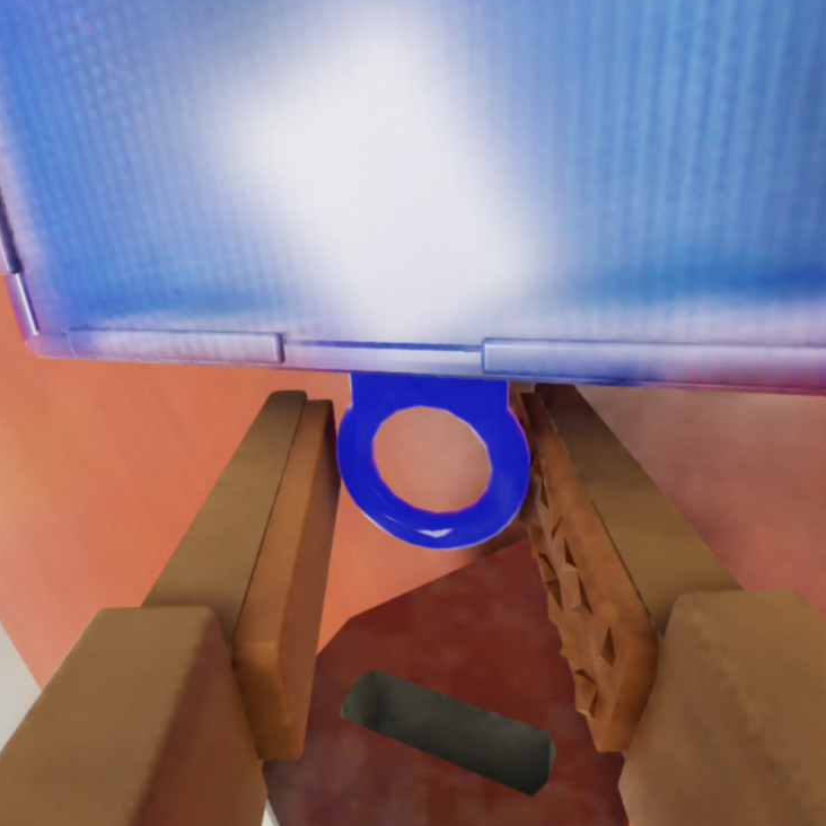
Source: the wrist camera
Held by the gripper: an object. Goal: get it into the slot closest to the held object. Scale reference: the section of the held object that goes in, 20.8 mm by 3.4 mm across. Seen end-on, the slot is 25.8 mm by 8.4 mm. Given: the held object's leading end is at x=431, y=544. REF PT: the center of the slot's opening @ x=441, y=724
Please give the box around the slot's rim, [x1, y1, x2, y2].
[340, 669, 553, 795]
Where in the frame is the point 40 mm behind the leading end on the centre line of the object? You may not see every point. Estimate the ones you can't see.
x=419, y=151
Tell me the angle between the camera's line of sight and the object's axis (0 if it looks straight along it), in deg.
55°
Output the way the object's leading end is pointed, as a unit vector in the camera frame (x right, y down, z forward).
[0.05, 0.92, 0.38]
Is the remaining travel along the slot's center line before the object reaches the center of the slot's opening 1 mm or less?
no
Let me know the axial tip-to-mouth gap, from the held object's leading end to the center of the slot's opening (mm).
21.9 mm
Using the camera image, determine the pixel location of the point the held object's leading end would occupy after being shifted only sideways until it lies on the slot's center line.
x=434, y=566
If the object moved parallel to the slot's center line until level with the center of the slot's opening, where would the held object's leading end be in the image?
x=438, y=696
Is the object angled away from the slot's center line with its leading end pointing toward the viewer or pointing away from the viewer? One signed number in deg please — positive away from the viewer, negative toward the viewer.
3
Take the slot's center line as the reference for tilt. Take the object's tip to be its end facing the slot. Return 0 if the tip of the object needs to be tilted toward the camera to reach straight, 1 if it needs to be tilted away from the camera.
0
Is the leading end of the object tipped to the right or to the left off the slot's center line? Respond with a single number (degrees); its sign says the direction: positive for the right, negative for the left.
-1
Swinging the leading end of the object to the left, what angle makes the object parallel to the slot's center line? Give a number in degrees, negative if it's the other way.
-1
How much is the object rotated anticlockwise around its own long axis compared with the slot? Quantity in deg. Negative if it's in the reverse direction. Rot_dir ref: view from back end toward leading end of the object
9
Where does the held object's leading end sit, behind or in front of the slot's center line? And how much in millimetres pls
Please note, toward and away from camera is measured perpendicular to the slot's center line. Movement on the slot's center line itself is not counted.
behind, 4.2 mm
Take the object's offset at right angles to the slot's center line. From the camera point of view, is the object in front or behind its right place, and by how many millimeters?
Behind, 4.2 mm
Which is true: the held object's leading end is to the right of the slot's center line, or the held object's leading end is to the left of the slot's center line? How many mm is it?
left, 0.2 mm
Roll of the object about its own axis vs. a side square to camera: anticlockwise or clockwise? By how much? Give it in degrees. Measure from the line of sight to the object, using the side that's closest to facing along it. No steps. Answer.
clockwise, 16°
